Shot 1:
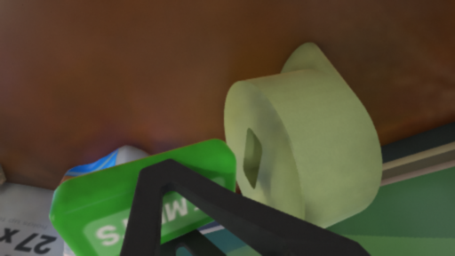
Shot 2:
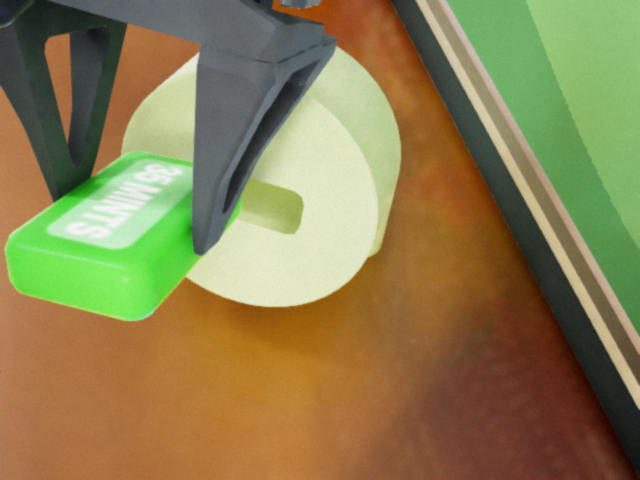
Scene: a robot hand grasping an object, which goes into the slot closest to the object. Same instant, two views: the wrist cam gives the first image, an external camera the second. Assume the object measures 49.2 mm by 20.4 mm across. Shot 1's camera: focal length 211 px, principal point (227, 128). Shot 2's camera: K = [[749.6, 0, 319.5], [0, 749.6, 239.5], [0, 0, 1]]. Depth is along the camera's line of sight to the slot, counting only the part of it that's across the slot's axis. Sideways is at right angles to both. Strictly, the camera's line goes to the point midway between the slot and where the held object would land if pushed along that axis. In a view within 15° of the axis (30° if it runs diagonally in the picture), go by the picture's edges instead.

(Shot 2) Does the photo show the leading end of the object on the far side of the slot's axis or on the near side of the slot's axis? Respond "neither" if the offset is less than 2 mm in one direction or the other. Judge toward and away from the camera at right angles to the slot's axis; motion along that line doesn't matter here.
near side
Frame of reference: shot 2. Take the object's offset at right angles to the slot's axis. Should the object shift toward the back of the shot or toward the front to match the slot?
Toward the back
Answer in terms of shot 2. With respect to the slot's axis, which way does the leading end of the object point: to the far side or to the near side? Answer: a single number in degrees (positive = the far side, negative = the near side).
3
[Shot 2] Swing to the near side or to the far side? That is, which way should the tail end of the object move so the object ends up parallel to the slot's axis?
far side
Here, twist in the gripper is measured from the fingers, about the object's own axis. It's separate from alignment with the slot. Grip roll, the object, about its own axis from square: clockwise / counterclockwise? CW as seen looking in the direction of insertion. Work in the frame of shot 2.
counterclockwise
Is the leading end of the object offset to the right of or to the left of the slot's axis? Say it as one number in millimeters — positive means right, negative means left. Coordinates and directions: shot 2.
-22.4
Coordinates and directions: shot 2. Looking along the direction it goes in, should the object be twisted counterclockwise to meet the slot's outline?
No.
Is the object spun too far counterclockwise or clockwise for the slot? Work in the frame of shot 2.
Counterclockwise
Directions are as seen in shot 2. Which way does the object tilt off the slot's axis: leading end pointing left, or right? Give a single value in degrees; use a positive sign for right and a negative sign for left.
5
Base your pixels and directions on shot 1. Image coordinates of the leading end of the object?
(230, 175)
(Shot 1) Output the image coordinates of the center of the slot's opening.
(251, 160)
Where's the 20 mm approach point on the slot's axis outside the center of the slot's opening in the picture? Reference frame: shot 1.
(225, 167)
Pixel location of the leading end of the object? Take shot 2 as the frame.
(188, 179)
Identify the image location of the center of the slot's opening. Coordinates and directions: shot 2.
(244, 199)
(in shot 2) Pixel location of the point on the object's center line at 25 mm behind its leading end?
(157, 207)
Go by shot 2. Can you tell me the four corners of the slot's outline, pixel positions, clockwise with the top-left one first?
(190, 159), (306, 194), (297, 237), (186, 203)
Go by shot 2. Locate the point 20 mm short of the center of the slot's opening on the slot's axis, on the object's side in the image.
(227, 224)
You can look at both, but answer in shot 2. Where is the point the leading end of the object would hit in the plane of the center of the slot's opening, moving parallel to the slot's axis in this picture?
(211, 152)
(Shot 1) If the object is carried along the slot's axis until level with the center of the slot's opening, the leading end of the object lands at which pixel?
(266, 163)
